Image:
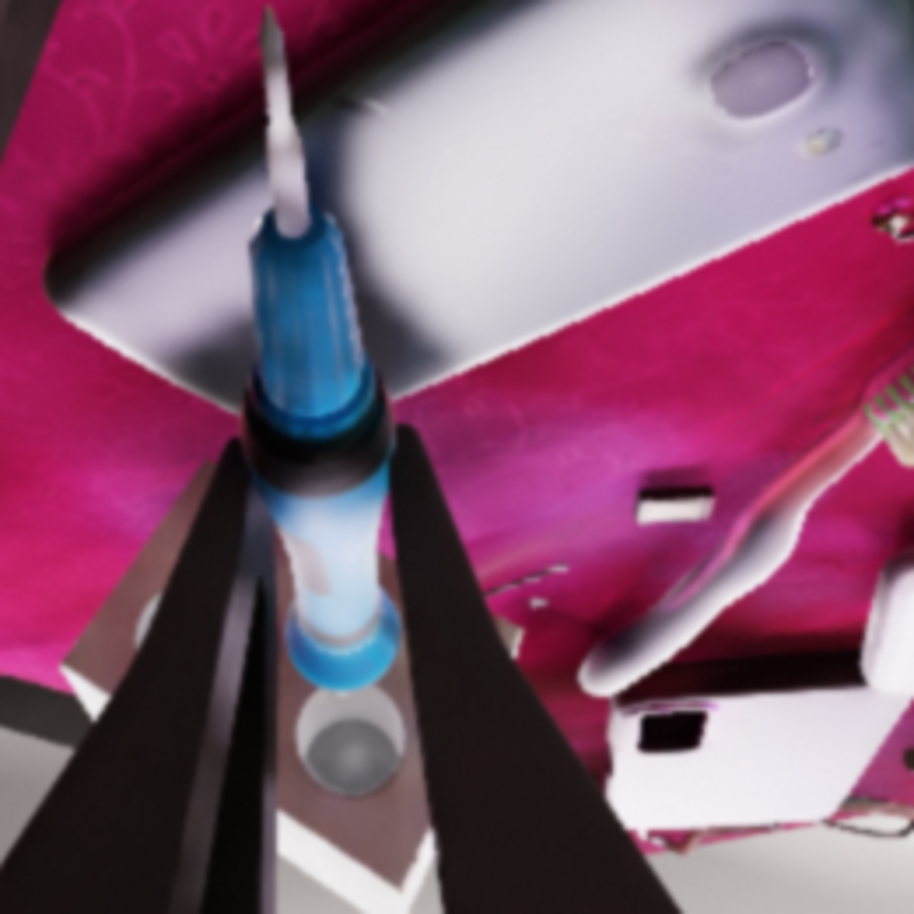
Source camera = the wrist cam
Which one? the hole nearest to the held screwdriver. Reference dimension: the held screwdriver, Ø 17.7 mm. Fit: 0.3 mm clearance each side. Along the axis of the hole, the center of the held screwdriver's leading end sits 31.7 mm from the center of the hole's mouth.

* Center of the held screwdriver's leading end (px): (342, 632)
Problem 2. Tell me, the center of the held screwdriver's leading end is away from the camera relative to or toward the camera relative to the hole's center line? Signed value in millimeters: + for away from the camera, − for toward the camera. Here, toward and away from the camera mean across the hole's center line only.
5.7
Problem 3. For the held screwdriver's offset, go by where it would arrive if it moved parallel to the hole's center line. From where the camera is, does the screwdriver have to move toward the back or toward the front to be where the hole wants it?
front
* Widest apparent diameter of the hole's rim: 116 px
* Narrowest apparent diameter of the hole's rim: 107 px
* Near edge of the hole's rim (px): (354, 794)
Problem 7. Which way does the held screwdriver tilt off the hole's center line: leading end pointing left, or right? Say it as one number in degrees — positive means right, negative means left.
1
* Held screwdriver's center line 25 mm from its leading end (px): (334, 566)
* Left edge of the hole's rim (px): (296, 737)
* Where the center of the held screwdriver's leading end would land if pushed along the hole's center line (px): (347, 699)
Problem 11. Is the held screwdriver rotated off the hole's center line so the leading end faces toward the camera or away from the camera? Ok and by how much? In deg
0 degrees
